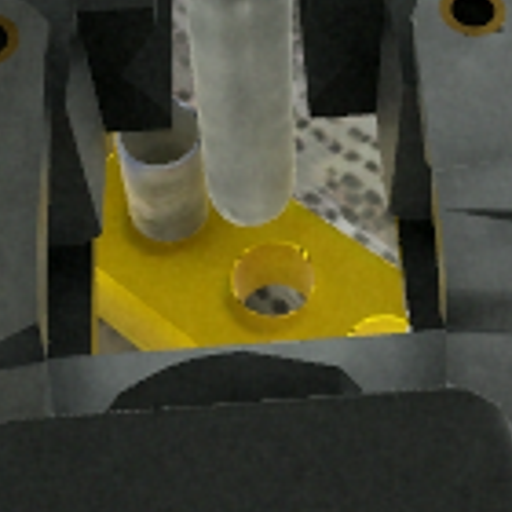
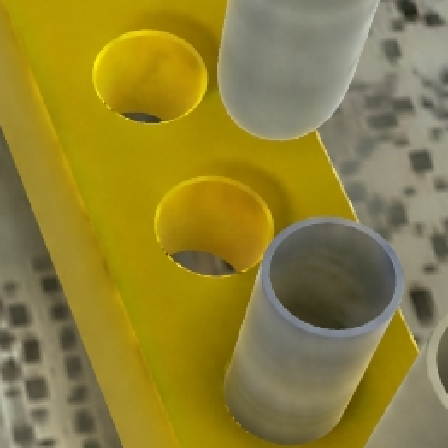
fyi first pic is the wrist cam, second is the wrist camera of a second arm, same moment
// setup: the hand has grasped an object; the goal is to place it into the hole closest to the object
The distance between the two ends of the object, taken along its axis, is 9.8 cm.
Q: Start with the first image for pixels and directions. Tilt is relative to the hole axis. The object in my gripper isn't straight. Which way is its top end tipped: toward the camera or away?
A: Away from the camera.
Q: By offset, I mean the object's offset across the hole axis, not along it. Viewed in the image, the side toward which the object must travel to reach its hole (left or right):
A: Right
